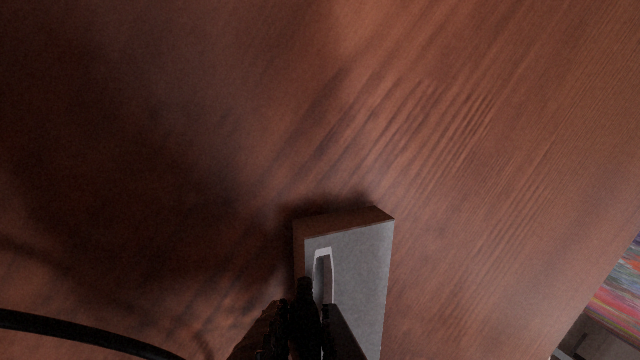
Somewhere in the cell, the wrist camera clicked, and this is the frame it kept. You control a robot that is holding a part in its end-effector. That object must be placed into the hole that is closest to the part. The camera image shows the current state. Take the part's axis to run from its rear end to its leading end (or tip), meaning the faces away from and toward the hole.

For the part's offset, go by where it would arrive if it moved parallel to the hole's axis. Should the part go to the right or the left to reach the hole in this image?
The right
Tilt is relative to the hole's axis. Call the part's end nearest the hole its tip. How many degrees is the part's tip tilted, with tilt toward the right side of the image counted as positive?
-4°
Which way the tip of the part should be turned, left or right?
It should be turned to the right.
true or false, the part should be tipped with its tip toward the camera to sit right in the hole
true
